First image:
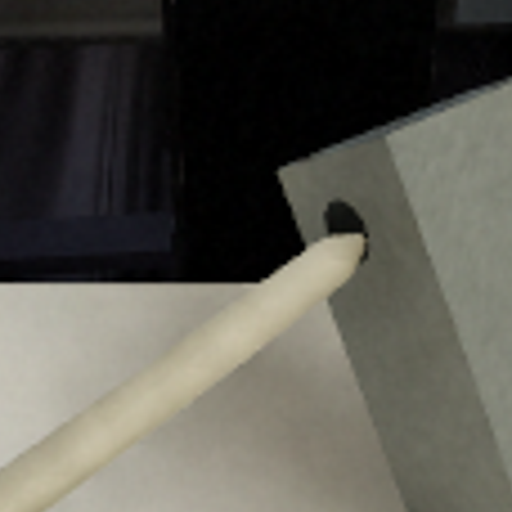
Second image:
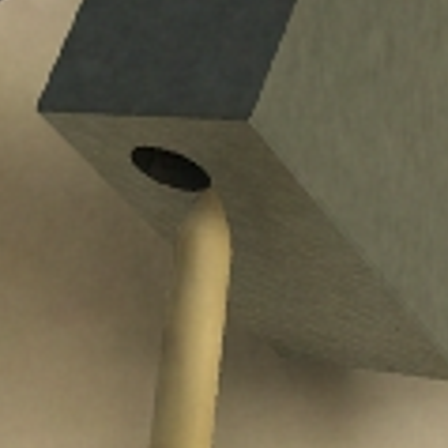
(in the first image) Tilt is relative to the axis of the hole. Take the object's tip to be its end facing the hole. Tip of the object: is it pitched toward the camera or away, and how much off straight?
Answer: Away, 10.9°

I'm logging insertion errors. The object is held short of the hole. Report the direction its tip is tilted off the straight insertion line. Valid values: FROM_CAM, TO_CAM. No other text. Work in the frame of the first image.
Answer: FROM_CAM

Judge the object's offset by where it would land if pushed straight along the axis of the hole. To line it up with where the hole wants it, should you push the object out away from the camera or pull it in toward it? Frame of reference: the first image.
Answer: Push out

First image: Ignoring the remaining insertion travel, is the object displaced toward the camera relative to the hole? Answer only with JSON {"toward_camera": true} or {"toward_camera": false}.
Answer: {"toward_camera": true}

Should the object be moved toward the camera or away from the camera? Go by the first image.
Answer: away from the camera

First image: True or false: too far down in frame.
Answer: True

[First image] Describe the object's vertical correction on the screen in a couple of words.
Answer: Move it up

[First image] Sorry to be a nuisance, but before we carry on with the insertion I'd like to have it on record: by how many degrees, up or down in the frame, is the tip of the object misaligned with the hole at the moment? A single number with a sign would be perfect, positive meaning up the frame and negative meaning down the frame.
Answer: +8.5°
